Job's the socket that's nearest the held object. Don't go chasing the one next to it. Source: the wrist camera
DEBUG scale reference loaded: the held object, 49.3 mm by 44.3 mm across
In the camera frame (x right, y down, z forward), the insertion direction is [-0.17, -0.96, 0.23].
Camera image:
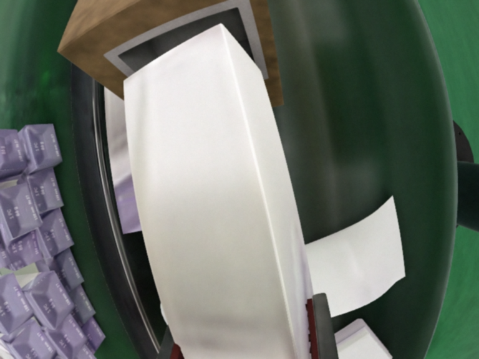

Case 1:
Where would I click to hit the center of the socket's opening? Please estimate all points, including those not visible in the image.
(194, 63)
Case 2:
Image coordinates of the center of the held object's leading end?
(196, 73)
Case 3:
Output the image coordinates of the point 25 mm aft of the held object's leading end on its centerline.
(205, 122)
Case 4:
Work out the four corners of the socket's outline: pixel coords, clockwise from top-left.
(117, 55), (237, 6), (259, 76), (168, 104)
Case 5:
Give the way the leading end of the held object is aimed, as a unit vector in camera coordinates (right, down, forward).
[-0.22, -0.97, 0.10]
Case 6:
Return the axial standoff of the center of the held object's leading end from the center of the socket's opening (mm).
6.3
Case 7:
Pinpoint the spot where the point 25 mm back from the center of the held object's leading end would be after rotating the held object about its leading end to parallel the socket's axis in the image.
(201, 119)
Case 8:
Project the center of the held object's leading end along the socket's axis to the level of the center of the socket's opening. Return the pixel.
(194, 63)
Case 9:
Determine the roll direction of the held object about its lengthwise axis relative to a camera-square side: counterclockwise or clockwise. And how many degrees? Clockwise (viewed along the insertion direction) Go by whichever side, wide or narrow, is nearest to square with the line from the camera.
28 deg counterclockwise
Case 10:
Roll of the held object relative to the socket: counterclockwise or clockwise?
counterclockwise
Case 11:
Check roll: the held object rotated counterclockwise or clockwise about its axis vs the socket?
counterclockwise
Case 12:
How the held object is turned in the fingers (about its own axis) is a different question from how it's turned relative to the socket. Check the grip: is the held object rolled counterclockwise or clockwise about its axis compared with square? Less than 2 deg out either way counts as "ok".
counterclockwise
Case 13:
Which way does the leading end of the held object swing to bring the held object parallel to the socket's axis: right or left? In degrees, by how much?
3 deg right
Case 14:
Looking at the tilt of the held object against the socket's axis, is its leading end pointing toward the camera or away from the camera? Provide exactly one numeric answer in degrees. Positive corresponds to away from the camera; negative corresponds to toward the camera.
-7
